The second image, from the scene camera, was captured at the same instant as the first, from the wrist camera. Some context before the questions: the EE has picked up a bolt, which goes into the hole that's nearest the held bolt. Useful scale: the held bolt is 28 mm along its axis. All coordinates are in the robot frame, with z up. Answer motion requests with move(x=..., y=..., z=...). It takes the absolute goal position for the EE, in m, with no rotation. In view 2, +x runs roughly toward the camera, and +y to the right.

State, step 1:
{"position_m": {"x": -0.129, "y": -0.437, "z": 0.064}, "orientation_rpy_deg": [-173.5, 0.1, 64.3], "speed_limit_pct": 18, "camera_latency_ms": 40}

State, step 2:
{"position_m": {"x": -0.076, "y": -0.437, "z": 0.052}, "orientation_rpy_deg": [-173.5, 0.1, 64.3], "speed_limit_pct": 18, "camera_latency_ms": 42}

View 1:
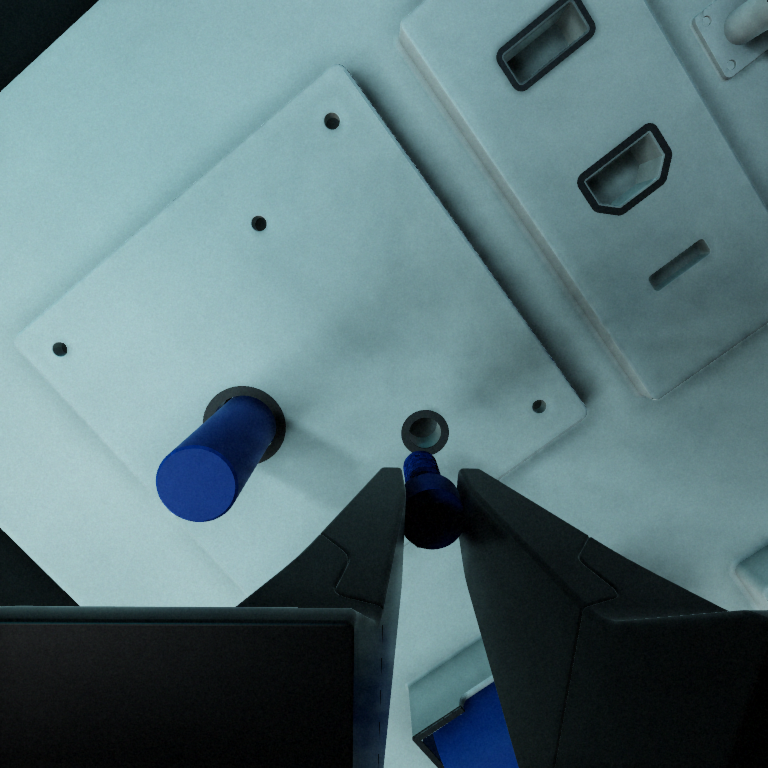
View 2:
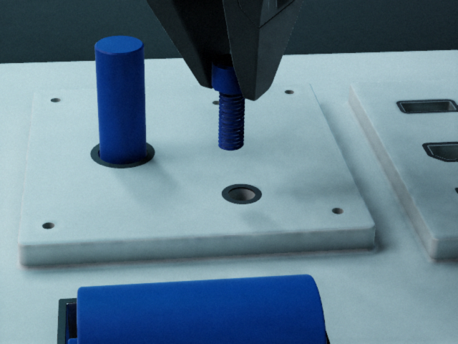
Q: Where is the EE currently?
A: {"x": -0.076, "y": -0.437, "z": 0.052}
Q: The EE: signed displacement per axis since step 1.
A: {"x": 0.053, "y": 0.000, "z": -0.012}
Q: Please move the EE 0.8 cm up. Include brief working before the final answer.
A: Now at {"x": -0.076, "y": -0.437, "z": 0.052}
Move by {"x": 0.000, "y": 0.000, "z": 0.008}
x: -0.076 + 0.000 = -0.076
y: -0.437 + 0.000 = -0.437
z: 0.052 + 0.008 = 0.060
Answer: move(x=-0.076, y=-0.437, z=0.060)
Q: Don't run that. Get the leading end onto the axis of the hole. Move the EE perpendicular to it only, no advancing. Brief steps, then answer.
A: Now at {"x": -0.076, "y": -0.437, "z": 0.052}
Move by {"x": -0.001, "y": 0.004, "z": 0.000}
x: -0.076 - 0.001 = -0.077
y: -0.437 + 0.004 = -0.433
z: 0.052 + 0.000 = 0.052
Answer: move(x=-0.077, y=-0.433, z=0.052)
